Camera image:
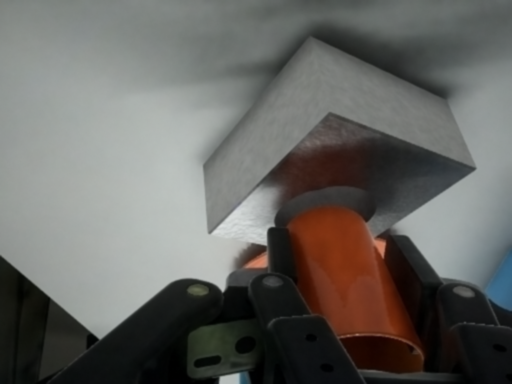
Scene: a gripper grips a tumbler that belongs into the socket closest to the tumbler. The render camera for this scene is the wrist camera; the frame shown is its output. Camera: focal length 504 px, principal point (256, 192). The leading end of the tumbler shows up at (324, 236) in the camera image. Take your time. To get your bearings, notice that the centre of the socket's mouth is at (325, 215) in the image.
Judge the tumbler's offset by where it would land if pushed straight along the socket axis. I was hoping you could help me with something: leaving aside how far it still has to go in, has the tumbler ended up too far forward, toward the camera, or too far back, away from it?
back

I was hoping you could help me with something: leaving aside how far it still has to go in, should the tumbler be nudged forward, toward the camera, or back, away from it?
forward

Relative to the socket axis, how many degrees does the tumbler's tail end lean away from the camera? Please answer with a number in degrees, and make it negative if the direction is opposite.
-15

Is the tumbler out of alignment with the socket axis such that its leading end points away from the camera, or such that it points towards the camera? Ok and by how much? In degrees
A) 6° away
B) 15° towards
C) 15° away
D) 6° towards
C

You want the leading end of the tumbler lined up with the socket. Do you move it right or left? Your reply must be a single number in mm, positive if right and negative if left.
1.8

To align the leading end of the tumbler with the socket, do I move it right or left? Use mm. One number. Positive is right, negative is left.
1.8

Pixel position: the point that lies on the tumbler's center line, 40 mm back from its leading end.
(344, 334)

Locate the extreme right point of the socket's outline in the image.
(376, 204)

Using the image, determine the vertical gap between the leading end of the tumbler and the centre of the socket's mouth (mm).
6.7 mm

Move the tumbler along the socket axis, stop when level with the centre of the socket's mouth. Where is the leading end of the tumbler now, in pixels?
(321, 219)

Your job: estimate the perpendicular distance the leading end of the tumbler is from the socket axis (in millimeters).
2.9 mm
